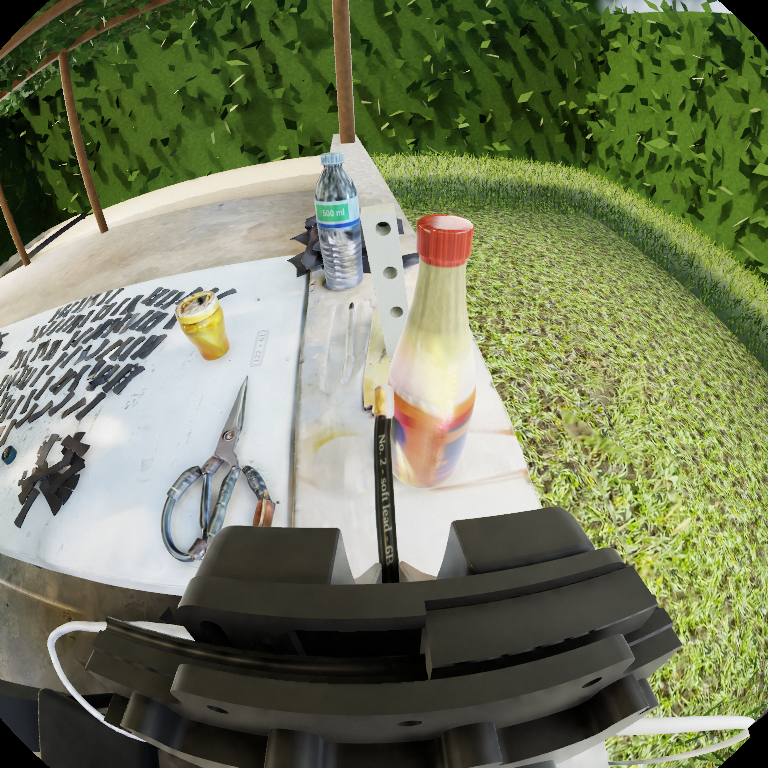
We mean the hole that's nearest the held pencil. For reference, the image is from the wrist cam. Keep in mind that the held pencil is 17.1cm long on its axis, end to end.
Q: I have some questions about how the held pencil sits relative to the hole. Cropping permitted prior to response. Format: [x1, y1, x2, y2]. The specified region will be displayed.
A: [230, 190, 540, 500]
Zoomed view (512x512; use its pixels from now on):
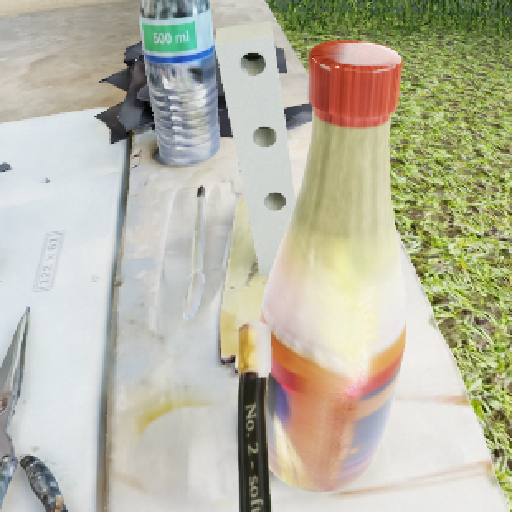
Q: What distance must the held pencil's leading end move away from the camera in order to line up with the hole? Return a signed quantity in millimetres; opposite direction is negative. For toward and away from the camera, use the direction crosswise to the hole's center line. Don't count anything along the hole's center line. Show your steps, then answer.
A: Leading end at [254, 330], hole at [264, 137]
Gap along the axis ≈ 153.3 mm
Pushed straight in, it lands at [250, 137]
Its miss has a component of 0.6 px nearer to the camera
Scale that way ≈ 1.52 px/mm
Offset = 0.6 / 1.52 = 0.4 mm
Final answer: 0.4
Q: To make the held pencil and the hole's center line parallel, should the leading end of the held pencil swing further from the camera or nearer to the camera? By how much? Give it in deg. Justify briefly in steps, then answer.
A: Leading end at [254, 330]
50 mm back along its center line: [259, 450]
If it were straight, that would be at [256, 445]
The difference has a component of 5.5 px further from the camera
At about 1.67 px/mm, that's 5.5 / 1.67 = 3.3 mm
Its rear end leans asin(3.3 / 50) = 4° that way, so its leading end points nearer to the camera
Final answer: Further, 4°
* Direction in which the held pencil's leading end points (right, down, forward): [-0.03, -0.75, 0.66]
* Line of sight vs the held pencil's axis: 50°
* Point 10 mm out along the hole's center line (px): [265, 145]
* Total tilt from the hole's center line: 4°
